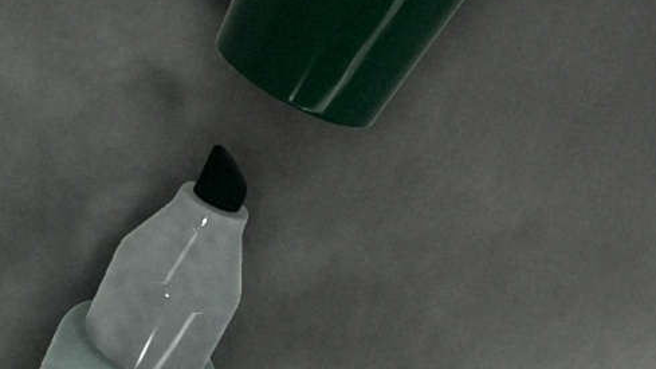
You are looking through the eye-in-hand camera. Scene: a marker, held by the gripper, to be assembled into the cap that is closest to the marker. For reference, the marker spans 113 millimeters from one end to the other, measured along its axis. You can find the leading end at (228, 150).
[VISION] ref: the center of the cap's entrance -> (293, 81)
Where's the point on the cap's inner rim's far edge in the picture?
(301, 65)
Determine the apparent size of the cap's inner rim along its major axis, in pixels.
154 px
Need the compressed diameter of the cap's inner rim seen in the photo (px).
38 px
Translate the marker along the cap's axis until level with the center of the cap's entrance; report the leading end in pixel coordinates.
(270, 72)
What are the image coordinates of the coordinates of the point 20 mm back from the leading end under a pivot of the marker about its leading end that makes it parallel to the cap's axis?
(137, 316)
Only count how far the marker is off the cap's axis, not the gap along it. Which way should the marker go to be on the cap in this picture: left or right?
right
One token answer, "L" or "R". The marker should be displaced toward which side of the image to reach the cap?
R
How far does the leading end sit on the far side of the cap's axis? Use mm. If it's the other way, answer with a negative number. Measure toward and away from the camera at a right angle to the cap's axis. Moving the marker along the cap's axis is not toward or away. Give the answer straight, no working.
-1.0
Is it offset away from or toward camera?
Toward
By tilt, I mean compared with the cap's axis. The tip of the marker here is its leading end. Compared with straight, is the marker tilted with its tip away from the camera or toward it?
It's tilted with its tip away from the camera.
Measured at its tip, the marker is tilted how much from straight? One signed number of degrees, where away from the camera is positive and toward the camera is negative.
+4°
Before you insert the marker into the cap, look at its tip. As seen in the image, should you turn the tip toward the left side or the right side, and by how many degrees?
The right side, 2 degrees
